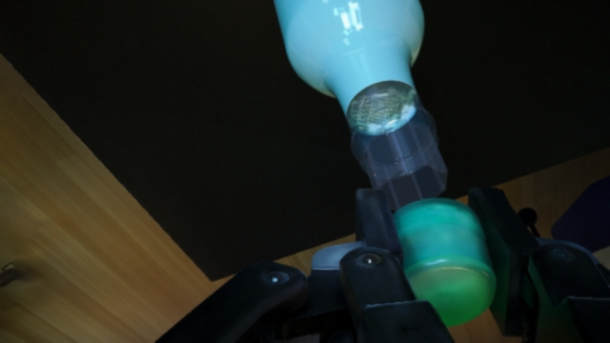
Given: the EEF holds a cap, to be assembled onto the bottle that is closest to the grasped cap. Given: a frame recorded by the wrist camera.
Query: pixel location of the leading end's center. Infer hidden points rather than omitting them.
(430, 234)
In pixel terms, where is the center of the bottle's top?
(412, 187)
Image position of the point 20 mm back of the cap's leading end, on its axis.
(444, 296)
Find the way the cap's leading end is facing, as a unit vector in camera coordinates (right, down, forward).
[-0.01, -0.63, 0.77]
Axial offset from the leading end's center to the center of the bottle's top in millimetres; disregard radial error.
15.8 mm
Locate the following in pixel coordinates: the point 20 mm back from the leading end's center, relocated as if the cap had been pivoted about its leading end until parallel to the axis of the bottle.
(456, 303)
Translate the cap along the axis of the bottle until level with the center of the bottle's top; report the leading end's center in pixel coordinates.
(412, 187)
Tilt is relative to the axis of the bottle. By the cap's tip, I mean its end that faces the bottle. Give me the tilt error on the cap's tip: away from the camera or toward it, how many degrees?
Away from the camera, 12°
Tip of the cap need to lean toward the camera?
Yes
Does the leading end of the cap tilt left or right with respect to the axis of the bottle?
right
